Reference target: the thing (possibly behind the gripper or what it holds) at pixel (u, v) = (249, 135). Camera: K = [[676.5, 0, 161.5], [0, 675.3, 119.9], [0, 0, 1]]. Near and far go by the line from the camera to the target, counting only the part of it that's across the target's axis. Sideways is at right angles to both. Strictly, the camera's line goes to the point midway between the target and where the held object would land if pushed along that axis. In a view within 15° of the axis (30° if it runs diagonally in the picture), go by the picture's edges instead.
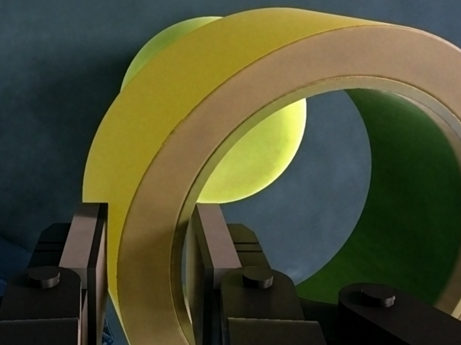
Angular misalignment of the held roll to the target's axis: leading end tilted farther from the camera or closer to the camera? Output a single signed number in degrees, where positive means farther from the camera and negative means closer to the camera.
3
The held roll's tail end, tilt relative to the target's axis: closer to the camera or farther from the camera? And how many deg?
Closer, 3°
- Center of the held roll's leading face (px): x=257, y=181
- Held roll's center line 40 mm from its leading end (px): x=321, y=233
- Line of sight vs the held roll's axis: 29°
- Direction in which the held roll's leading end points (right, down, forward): [-0.25, -0.23, 0.94]
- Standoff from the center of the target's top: 9.9 mm
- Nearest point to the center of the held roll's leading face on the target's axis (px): x=263, y=144
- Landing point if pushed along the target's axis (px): x=244, y=171
